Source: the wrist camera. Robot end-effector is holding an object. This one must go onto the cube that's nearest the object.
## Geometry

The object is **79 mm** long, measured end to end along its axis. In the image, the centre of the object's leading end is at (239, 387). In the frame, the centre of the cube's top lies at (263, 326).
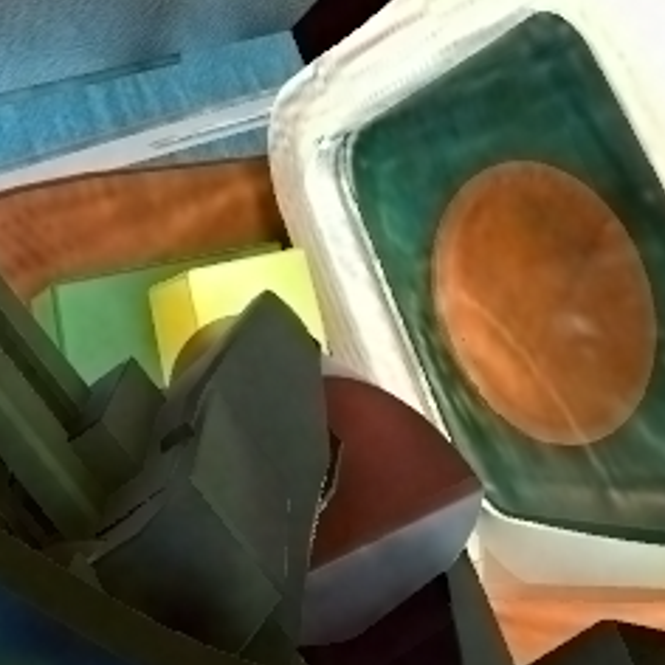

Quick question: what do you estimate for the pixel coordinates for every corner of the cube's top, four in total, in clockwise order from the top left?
(185, 269), (305, 244), (338, 382), (215, 419)
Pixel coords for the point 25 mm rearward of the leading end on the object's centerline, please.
(265, 418)
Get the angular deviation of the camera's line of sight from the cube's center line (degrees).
24
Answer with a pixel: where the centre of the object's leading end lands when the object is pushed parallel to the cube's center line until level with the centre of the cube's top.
(214, 389)
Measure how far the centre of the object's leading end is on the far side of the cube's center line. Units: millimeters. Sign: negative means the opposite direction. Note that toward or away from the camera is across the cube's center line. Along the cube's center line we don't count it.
-13
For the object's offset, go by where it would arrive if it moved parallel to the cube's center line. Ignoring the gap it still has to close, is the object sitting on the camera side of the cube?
Yes
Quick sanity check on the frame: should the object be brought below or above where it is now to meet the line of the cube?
Above
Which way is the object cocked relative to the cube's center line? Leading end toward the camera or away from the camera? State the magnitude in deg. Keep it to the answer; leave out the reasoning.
14 degrees away
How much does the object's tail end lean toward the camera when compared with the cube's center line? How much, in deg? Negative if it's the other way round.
+14
